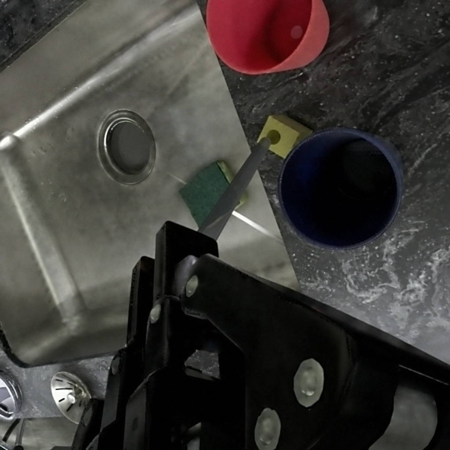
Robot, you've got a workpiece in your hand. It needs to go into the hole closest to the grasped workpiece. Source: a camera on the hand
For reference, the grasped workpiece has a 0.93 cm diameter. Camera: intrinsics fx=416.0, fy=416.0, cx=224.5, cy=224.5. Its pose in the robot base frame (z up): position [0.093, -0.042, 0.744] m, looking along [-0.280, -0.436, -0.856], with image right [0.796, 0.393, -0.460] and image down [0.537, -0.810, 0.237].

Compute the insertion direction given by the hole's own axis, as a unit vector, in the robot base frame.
[0.00, 0.00, -1.00]

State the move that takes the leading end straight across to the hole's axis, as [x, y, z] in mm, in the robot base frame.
[0.8, 4.7, 0.0]

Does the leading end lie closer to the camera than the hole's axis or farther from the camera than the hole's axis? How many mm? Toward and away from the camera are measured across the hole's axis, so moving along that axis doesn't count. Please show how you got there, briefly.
Leading end at [265, 142], hole at [273, 137]
Gap along the axis ≈ 10.3 mm
Pushed straight in, it lands at [270, 141]
Its miss has a component of 4.0 px farther from the camera
Scale that way ≈ 1.14 px/mm
Offset = 4.0 / 1.14 = 3.5 mm
Final answer: Farther, 3.5 mm

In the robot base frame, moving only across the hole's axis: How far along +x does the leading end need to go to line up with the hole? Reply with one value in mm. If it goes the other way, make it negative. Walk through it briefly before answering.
Move down in the image ≈ -3.2 mm, along [0.60, -0.80, 0.00]
Move farther from the camera ≈ -3.5 mm, along [-0.80, -0.60, 0.00]
x: -3.2 × 0.6 + -3.5 × -0.8 = 0.9 mm
Final answer: +0.9

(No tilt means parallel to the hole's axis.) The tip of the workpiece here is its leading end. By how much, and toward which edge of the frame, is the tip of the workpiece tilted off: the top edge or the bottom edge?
11° toward the top edge

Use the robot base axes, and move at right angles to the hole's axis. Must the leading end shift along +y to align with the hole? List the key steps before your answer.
Move down in the image ≈ -3.2 mm, along [0.60, -0.80, 0.00]
Move farther from the camera ≈ -3.5 mm, along [-0.80, -0.60, 0.00]
y: -3.2 × -0.8 + -3.5 × -0.6 = 4.7 mm
Final answer: Yes

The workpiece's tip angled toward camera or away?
away

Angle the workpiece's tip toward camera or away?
toward

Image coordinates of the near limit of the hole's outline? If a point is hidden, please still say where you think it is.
[280, 135]

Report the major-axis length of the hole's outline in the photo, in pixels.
15 px

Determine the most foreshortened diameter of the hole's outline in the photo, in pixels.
14 px

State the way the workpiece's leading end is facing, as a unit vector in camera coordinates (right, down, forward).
[0.23, -0.40, 0.89]

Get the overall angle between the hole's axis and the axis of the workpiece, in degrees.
17°
